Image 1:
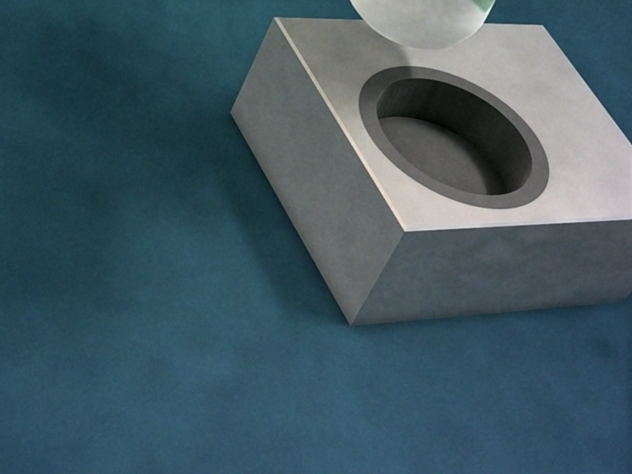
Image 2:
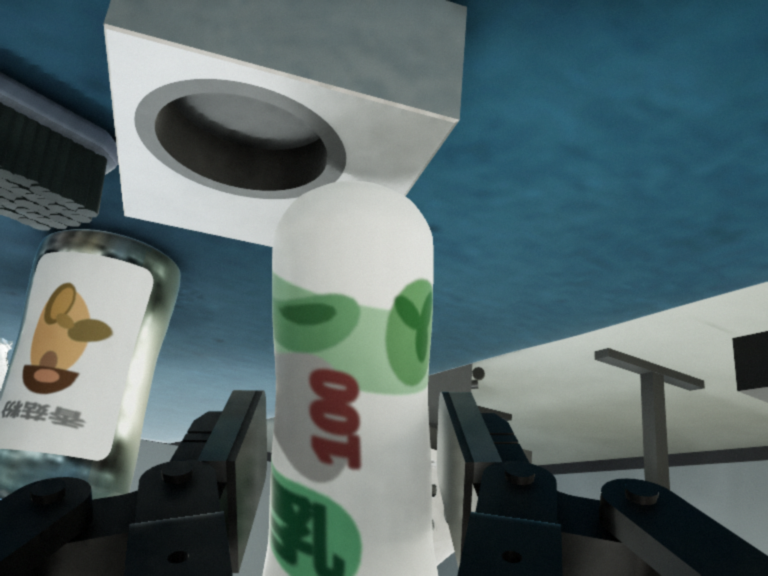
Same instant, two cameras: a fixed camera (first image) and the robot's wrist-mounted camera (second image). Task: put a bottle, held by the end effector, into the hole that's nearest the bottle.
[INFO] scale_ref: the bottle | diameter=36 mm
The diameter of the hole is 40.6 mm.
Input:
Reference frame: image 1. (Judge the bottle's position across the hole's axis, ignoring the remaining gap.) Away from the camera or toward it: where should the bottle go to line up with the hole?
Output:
Toward it
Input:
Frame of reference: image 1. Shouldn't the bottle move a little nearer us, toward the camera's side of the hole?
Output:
Yes
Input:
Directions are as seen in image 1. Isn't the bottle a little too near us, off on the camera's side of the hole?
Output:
No
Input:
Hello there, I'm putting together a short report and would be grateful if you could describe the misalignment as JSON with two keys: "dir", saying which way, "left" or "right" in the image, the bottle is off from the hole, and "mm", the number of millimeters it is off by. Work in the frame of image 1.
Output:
{"dir": "left", "mm": 25}
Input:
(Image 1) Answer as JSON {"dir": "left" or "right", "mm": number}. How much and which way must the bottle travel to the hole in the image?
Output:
{"dir": "right", "mm": 25}
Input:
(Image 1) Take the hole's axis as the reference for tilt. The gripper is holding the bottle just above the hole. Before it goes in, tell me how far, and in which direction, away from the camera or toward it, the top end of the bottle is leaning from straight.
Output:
11 degrees, away from the camera
